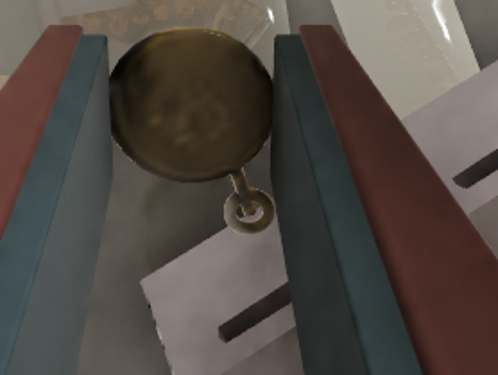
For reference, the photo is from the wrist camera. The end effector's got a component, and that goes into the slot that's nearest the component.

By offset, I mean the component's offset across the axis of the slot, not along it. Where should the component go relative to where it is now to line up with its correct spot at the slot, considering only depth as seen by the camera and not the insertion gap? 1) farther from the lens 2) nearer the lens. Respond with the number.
2
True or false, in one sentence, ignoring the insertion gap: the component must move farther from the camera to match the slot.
False, it must not move farther from the camera.
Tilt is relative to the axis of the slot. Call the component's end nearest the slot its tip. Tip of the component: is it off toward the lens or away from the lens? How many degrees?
Away from the lens, 4°
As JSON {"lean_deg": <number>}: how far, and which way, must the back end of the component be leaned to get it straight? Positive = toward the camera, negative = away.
{"lean_deg": -4}
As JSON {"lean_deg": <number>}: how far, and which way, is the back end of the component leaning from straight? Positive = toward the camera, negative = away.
{"lean_deg": 4}
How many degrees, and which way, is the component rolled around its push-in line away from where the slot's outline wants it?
17° clockwise.
